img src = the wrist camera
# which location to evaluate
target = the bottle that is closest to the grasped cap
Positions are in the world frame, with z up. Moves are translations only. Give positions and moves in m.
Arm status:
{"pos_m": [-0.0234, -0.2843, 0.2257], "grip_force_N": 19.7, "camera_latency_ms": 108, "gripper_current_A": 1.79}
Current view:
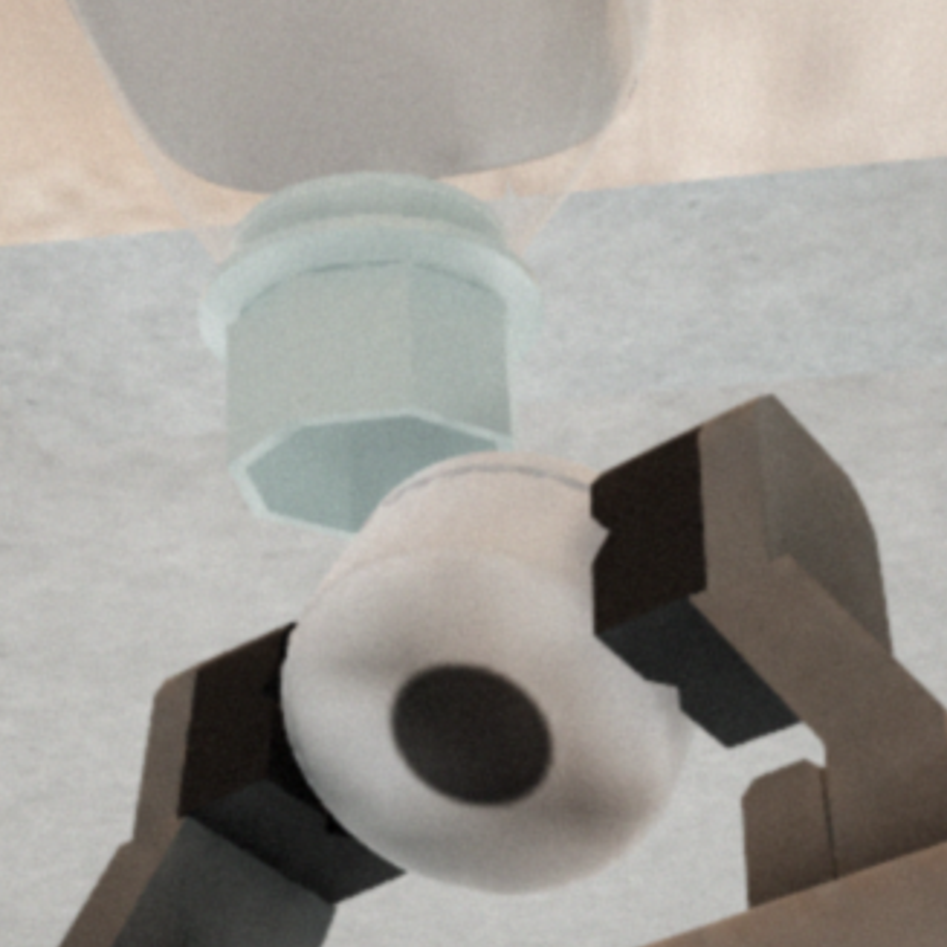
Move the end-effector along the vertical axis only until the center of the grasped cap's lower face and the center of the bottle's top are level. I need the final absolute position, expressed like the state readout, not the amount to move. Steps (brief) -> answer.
Now at [-0.0234, -0.2843, 0.2257]
Move by [0.0000, 0.0000, -0.0154]
x: -0.0234 + 0.0000 = -0.0234
y: -0.2843 + 0.0000 = -0.2843
z: 0.2257 - 0.0154 = 0.2103
So: [-0.0234, -0.2843, 0.2103]
